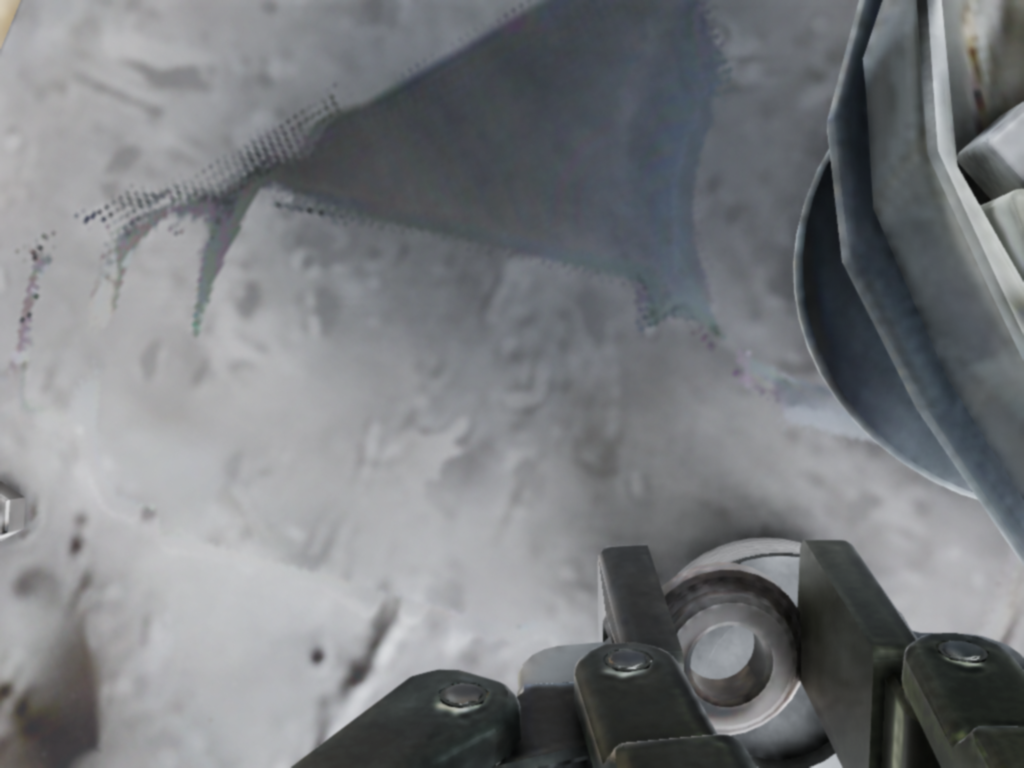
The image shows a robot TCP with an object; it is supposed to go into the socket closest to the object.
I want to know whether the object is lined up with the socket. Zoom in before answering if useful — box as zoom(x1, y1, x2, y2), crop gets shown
zoom(490, 278, 980, 768)
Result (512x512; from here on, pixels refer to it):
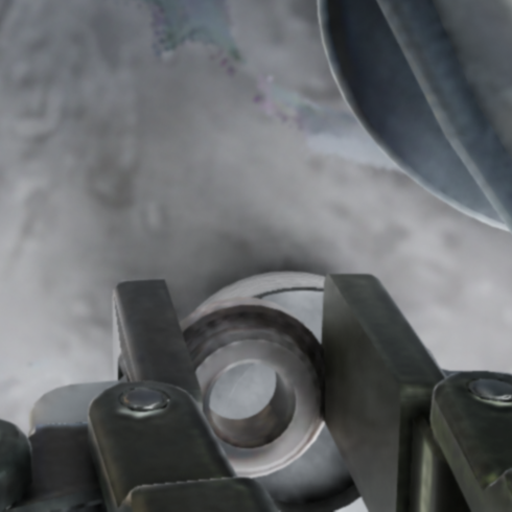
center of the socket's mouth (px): (306, 430)
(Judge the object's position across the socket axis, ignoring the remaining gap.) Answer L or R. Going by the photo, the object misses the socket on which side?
L
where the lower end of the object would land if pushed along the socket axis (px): (232, 367)
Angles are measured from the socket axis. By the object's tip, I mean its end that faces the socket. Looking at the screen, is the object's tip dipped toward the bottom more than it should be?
No
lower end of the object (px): (237, 380)
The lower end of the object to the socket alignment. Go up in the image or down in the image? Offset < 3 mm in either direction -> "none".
down
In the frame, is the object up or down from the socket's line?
It's up from the line in the frame.
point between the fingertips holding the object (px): (241, 340)
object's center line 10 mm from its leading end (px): (250, 403)
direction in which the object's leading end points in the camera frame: [0.00, -0.08, 1.00]
